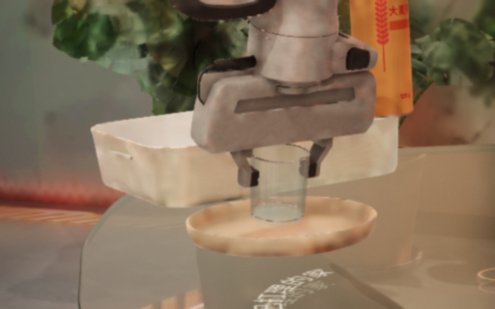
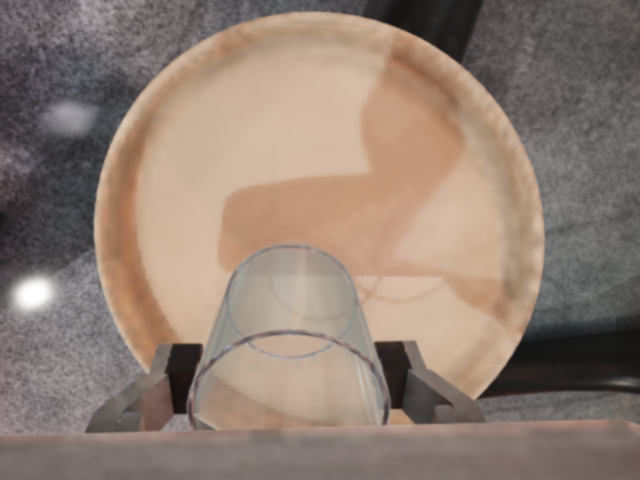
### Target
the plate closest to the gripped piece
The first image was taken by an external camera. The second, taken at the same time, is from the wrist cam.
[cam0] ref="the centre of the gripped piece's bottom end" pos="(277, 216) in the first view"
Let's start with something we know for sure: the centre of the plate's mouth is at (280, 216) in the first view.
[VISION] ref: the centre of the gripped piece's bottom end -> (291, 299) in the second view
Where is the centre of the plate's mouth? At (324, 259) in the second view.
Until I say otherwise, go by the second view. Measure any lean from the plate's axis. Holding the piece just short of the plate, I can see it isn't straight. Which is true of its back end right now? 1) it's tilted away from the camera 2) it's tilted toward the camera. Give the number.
1

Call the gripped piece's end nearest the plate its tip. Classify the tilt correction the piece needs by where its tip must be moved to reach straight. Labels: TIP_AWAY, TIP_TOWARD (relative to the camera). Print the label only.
TIP_AWAY

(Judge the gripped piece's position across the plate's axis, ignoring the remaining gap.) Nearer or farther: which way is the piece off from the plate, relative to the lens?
Farther

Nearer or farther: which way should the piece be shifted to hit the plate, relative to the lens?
Nearer

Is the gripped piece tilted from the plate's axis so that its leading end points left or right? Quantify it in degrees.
1.2° right

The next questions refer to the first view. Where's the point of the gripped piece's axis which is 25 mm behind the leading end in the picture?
(278, 193)

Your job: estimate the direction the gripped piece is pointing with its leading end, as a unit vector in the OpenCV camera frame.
[-0.03, 0.95, 0.32]

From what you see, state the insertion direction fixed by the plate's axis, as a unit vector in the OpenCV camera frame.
[0.06, 0.98, 0.18]

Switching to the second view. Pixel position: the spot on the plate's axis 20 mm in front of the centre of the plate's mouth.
(327, 273)

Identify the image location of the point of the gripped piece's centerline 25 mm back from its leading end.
(291, 331)

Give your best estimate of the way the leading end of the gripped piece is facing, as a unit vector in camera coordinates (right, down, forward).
[-0.04, -0.40, 0.92]

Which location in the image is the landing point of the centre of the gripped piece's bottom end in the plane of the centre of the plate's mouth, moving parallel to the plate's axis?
(291, 295)

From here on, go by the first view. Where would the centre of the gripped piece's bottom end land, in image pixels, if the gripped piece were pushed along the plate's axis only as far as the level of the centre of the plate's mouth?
(277, 221)
